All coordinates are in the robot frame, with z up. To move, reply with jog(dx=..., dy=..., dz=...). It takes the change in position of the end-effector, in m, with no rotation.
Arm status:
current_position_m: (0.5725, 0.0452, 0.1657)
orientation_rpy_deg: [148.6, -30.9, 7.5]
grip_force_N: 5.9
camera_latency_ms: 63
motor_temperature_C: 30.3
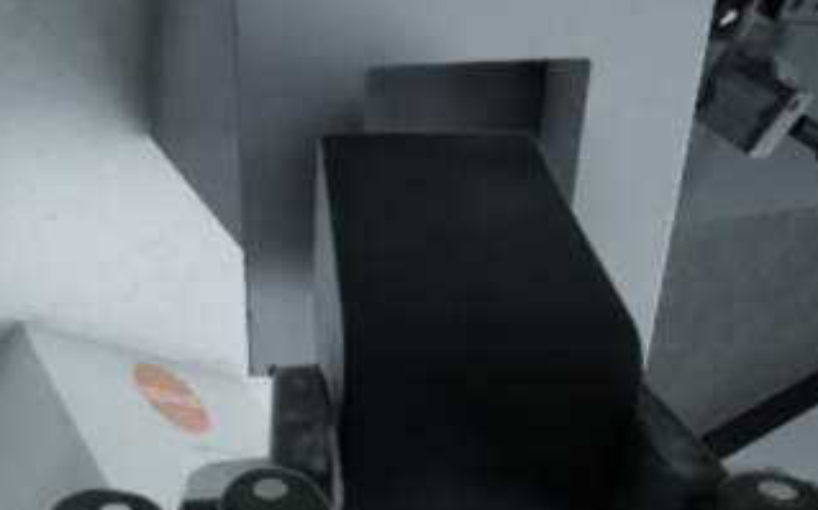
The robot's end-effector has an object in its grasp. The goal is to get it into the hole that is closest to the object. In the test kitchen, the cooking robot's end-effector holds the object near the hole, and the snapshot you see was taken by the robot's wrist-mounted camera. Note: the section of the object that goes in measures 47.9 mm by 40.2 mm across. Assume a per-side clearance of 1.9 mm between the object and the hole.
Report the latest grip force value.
5.9 N
